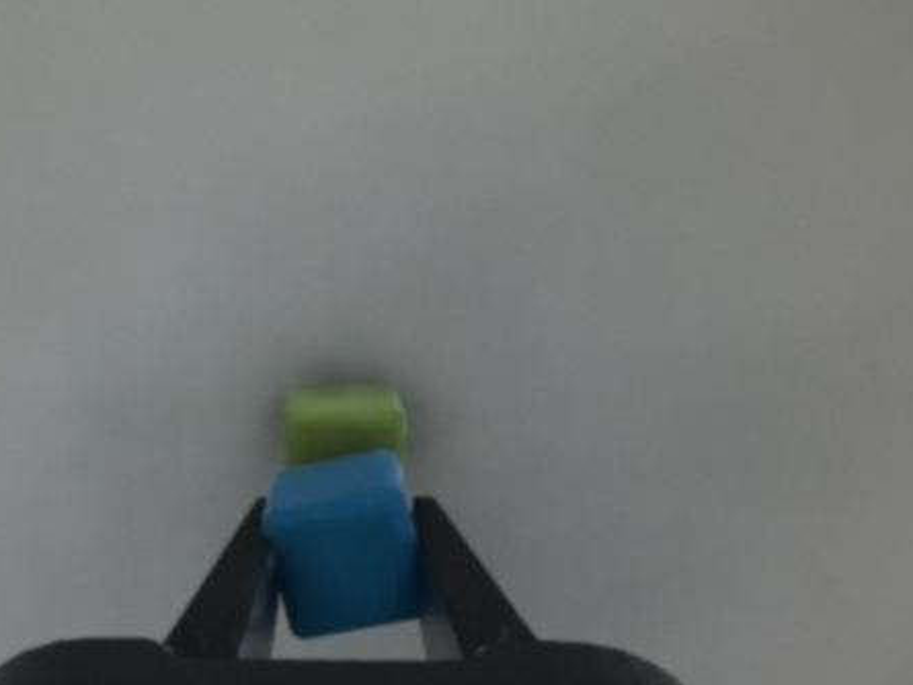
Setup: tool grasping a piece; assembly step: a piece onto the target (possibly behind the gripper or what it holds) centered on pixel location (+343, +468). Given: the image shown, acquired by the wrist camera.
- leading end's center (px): (344, 513)
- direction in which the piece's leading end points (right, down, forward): [0.08, -0.24, 0.97]
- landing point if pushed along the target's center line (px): (343, 495)
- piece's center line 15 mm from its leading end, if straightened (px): (346, 544)
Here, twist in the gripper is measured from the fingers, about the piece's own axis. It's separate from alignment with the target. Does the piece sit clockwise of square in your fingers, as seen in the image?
No
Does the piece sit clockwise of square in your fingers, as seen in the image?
No
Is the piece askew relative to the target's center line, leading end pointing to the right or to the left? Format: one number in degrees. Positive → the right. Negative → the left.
0
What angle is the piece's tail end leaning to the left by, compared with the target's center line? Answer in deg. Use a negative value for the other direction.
0
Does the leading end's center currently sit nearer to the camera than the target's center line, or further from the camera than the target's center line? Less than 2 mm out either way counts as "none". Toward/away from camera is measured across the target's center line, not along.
further
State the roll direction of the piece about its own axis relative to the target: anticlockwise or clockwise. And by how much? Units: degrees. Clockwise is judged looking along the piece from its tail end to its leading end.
anticlockwise, 14°
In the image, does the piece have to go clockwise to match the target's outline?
Yes.
